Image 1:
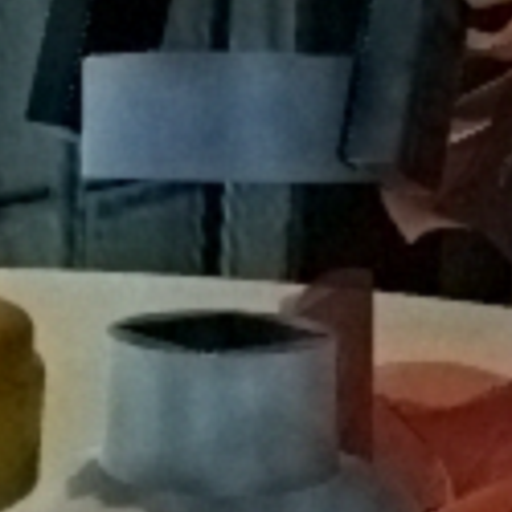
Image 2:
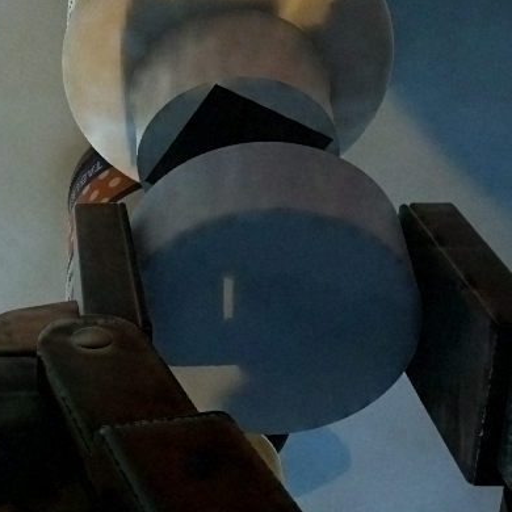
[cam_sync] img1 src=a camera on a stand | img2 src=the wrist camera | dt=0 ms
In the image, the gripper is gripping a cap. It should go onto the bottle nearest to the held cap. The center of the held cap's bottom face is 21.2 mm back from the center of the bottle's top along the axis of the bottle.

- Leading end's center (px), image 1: x=231, y=177
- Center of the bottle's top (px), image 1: x=220, y=331
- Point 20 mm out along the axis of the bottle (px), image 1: x=223, y=184
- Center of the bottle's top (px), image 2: x=237, y=161
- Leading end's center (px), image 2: x=260, y=259
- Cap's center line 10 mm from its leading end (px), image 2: x=265, y=304
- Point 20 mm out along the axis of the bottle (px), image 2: x=247, y=245
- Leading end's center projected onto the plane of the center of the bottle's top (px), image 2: x=248, y=168
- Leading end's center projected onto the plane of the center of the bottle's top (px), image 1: x=228, y=334
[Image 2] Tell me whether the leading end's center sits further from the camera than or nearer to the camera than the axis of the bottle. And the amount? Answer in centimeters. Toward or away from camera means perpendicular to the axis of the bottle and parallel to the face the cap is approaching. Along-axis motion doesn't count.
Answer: 0.18 cm further
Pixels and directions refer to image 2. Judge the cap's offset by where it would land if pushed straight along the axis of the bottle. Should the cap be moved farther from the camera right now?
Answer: No
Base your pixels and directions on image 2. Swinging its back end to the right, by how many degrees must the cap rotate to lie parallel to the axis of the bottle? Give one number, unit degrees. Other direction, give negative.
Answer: 1
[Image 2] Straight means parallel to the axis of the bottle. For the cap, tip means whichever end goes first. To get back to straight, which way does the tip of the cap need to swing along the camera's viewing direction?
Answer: Toward the camera
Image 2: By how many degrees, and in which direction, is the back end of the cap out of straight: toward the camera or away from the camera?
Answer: 4°, toward the camera
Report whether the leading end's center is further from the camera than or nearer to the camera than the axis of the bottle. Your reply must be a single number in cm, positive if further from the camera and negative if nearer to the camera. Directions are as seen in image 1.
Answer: -0.21
